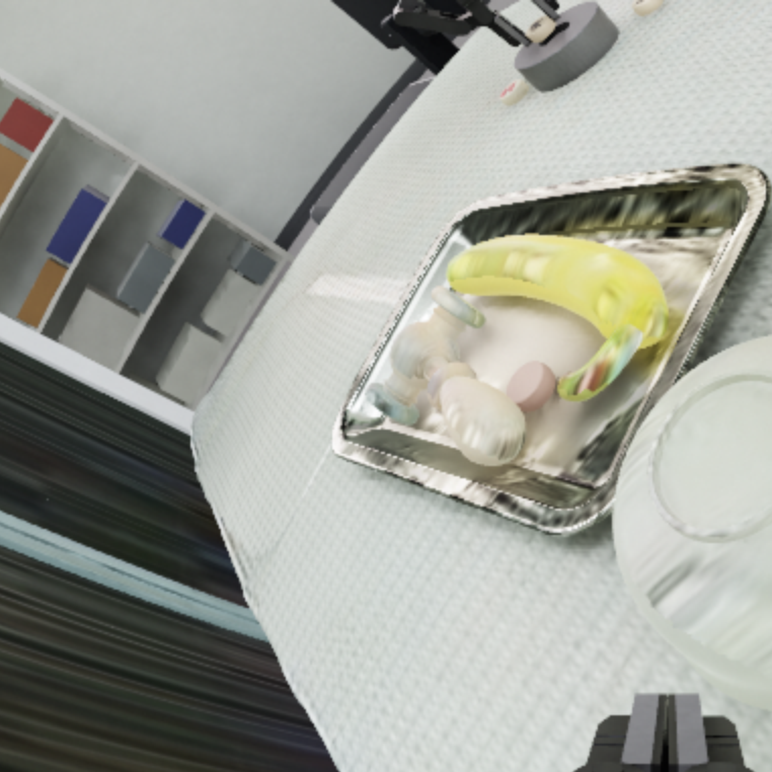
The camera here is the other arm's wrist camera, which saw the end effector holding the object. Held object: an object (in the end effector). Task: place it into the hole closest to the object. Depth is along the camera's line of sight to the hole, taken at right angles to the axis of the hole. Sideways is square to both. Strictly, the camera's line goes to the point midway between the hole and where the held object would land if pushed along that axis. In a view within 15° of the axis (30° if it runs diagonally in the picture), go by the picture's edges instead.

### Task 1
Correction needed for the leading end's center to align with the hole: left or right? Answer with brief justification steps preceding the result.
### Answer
Leading end at (545, 33), hole at (554, 33)
Gap along the axis ≈ 4.1 mm
Pushed straight in, it lands at (548, 36)
Its miss has a component of 5.9 px left
Scale that way ≈ 1.26 px/mm
Offset = 5.9 / 1.26 = 4.7 mm
Answer: right

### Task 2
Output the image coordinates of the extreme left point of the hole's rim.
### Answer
(539, 45)

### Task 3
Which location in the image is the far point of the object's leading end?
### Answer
(542, 29)

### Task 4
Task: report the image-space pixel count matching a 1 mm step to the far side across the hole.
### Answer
0.4
